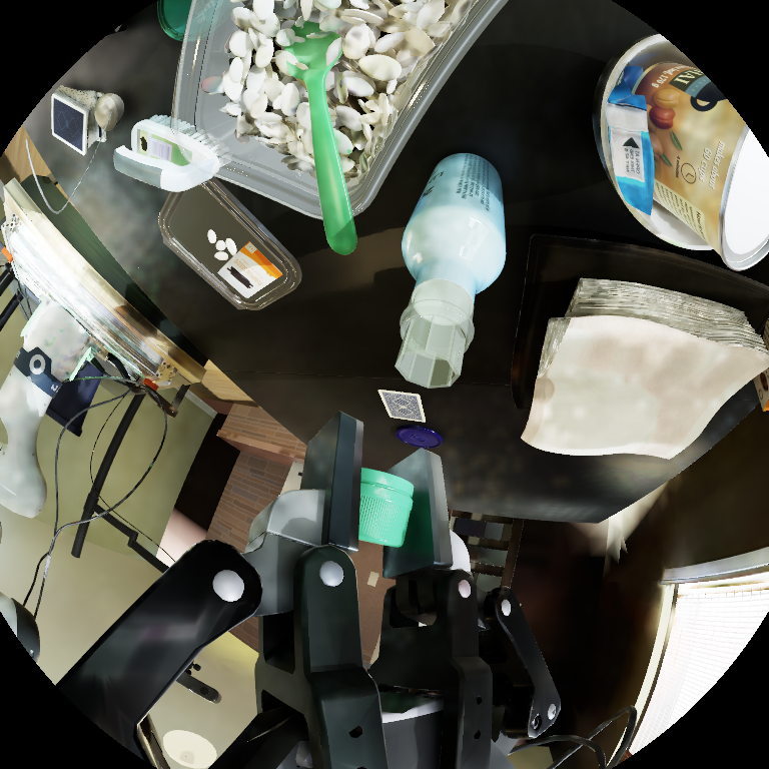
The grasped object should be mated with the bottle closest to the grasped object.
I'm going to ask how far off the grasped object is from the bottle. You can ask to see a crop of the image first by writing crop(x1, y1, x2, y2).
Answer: crop(270, 290, 540, 560)
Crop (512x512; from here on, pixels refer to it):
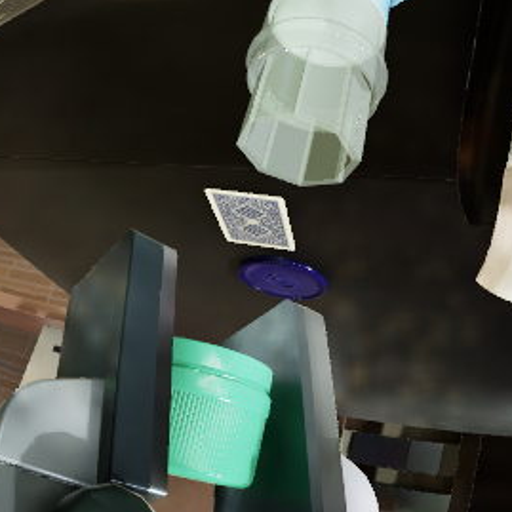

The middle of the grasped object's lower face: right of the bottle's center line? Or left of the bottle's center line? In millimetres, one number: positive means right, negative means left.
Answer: -7.2

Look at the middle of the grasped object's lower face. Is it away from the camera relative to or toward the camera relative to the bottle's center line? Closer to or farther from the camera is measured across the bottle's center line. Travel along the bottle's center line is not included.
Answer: away

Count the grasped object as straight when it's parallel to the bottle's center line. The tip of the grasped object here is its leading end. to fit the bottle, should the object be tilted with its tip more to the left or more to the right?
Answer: right

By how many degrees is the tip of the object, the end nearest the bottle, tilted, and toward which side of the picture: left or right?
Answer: 4° to the left

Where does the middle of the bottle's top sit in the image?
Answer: x=297, y=152

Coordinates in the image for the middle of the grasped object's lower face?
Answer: x=193, y=358

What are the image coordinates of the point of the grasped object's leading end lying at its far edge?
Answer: x=192, y=373

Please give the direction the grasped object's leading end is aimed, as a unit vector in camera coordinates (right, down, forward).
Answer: [0.20, -0.84, 0.50]

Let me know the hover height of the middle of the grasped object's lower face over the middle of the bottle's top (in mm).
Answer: 34.7

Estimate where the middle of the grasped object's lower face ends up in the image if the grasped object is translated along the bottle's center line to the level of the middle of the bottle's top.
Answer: x=248, y=174

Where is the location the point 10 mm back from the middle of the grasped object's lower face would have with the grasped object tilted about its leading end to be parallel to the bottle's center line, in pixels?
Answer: x=175, y=419
